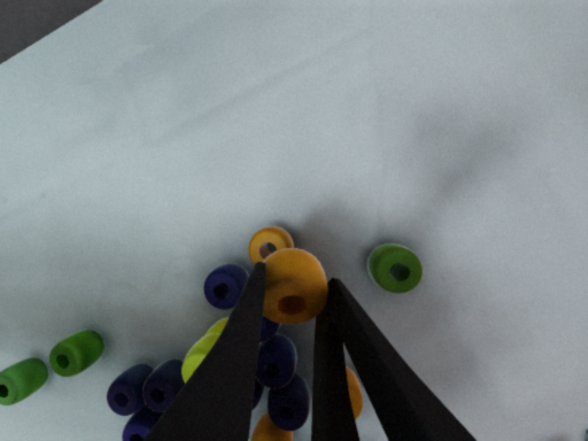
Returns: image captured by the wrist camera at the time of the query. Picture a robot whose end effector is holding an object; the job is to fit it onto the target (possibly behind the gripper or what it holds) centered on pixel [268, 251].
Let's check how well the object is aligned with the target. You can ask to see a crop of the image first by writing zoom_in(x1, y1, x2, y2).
zoom_in(200, 180, 360, 340)
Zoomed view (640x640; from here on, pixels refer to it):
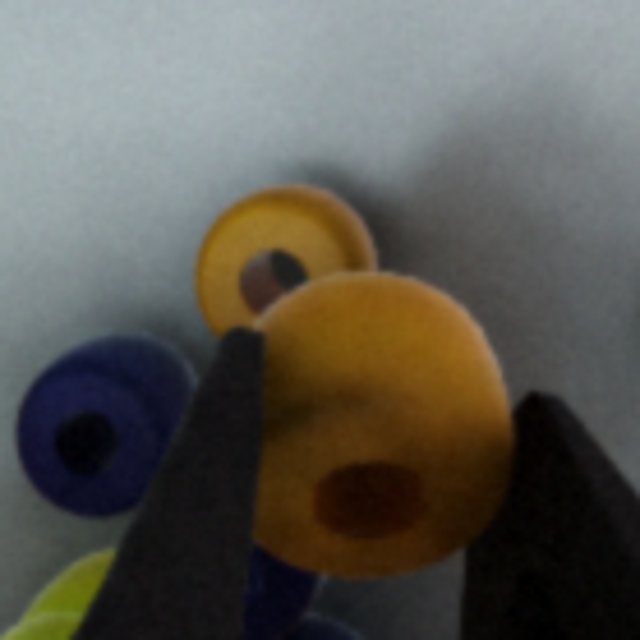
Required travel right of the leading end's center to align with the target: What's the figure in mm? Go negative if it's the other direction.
-17.3
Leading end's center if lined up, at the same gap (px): (212, 337)
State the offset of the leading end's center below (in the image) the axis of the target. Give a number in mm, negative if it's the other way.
1.6
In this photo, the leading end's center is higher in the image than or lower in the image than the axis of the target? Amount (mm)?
1.6 mm lower
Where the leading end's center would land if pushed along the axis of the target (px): (388, 297)
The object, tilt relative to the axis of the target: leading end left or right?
Left
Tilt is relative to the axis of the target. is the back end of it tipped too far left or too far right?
right
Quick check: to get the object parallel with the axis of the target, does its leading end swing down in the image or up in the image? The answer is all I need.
Down
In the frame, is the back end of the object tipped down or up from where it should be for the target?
down
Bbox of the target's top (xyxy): [193, 201, 356, 366]
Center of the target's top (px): (274, 284)
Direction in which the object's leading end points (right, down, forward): [-0.05, -0.49, 0.87]
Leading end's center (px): (363, 356)
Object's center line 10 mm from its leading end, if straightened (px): (350, 387)
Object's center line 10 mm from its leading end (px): (366, 427)
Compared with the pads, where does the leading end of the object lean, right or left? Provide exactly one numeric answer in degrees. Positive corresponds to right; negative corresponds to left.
0
